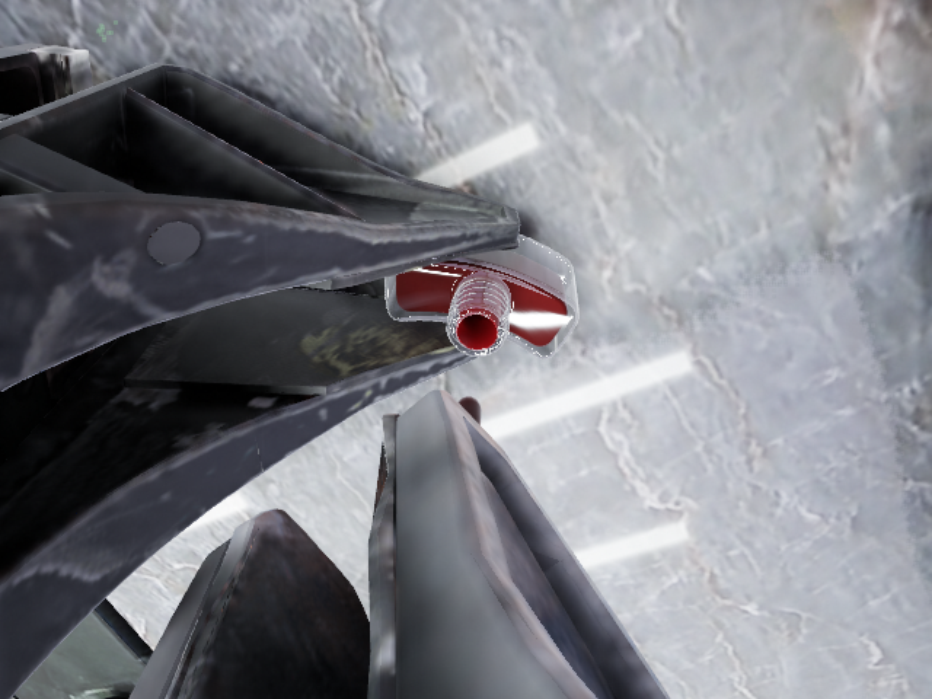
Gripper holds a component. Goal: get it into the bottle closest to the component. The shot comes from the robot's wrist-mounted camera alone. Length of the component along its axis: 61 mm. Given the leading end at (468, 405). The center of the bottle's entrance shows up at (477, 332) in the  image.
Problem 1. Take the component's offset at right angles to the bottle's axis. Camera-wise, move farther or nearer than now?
Farther

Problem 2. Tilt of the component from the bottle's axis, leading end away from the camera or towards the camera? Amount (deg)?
Unclear from this view: probably between 24 deg towards and 12 deg away. I'd look again from closer, or from another side.
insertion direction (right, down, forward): [0.07, -0.47, 0.88]
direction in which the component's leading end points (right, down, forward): [-0.02, -0.46, 0.89]
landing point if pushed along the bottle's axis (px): (479, 323)
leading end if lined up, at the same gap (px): (465, 416)
